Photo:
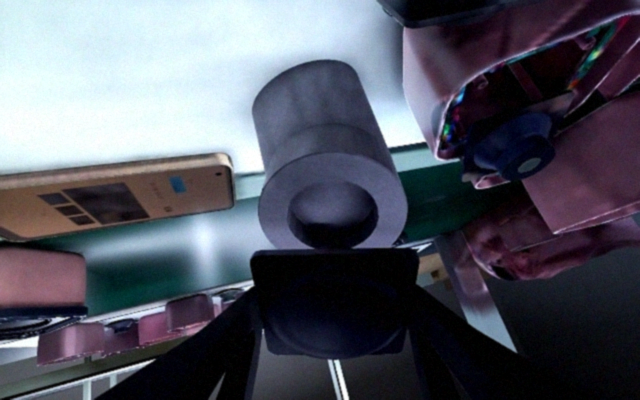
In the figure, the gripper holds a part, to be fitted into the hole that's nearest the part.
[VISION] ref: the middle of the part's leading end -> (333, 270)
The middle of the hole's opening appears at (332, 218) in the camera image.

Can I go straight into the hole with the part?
No. Swing the part's back end 4° away from the camera, pivoting on its leading end. Move the part 2.8 mm towards the camera. Then guide it straight in.
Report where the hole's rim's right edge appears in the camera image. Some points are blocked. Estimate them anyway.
(378, 217)
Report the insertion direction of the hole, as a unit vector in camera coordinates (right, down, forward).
[0.01, -0.59, 0.81]
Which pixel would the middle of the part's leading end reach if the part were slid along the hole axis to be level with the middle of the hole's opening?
(332, 222)
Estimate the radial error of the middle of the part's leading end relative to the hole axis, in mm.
2.8 mm
